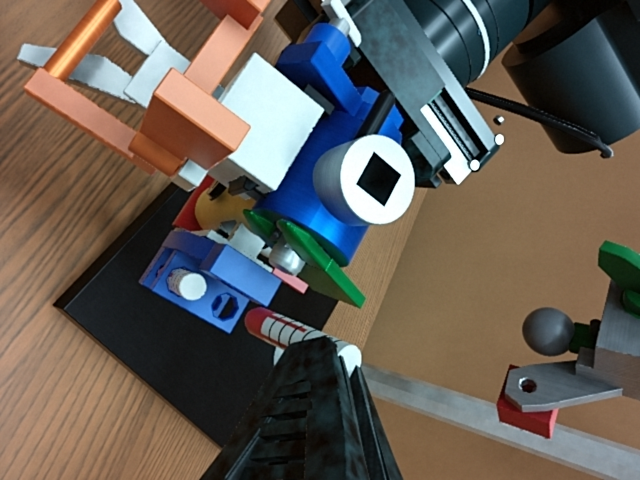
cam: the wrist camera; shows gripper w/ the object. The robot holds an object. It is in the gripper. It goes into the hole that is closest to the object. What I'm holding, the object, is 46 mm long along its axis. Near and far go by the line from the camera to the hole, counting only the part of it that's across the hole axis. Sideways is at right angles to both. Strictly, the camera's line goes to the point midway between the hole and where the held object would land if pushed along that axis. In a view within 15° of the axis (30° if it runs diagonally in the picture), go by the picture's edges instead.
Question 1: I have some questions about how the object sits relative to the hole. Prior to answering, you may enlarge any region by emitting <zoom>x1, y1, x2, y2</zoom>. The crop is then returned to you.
<zoom>200, 240, 350, 390</zoom>
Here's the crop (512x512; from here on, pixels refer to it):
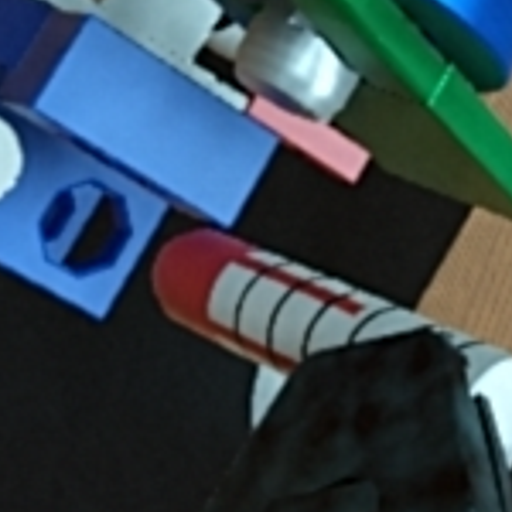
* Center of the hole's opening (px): (85,228)
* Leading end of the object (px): (182,269)
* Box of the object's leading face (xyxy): [146, 229, 217, 309]
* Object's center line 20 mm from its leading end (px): (303,325)
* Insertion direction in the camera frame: [-0.48, -0.01, 0.87]
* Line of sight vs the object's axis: 35 degrees
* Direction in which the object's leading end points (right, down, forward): [-0.63, -0.11, 0.77]
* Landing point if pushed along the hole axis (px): (72,220)

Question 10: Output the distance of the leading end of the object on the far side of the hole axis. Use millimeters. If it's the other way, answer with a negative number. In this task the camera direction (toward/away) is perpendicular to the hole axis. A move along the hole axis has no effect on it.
-2

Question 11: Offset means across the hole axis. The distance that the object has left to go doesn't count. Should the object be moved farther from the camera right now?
Yes

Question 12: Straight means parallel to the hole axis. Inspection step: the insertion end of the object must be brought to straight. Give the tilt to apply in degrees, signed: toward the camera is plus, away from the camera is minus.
-12°

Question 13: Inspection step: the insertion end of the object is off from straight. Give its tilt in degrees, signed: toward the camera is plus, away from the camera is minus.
12°
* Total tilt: 12 degrees
